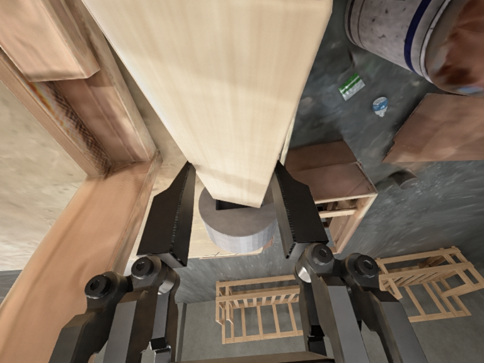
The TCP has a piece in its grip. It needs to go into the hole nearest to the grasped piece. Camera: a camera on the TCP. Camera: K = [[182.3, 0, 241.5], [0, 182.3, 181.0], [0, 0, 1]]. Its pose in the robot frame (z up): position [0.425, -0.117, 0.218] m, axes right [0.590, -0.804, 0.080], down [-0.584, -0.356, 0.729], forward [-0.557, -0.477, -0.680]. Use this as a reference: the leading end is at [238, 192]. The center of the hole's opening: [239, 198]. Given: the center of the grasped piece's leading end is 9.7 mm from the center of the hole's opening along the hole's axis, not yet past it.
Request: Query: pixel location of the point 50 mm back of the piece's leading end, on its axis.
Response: [236, 173]
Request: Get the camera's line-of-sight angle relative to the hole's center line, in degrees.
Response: 38°
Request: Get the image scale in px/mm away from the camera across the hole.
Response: 0.8
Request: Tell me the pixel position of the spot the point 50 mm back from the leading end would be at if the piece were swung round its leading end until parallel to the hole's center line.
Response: [235, 152]
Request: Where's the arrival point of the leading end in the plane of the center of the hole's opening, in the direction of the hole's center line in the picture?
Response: [239, 198]
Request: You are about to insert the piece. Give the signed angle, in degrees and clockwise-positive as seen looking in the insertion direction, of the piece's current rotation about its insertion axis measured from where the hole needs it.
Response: +18°
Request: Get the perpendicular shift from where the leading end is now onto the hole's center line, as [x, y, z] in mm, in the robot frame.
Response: [0.1, -0.1, 0.0]
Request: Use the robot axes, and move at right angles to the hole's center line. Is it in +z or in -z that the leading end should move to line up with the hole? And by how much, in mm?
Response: 0.0 mm
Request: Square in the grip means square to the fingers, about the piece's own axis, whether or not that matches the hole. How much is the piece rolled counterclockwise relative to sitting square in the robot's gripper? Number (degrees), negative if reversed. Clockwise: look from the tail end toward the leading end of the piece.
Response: -16
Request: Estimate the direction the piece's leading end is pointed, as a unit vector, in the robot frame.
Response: [-0.71, -0.58, -0.39]
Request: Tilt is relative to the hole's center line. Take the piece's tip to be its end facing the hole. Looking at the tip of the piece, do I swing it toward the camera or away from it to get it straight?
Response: Toward
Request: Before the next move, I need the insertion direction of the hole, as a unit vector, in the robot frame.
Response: [-0.78, -0.63, 0.00]
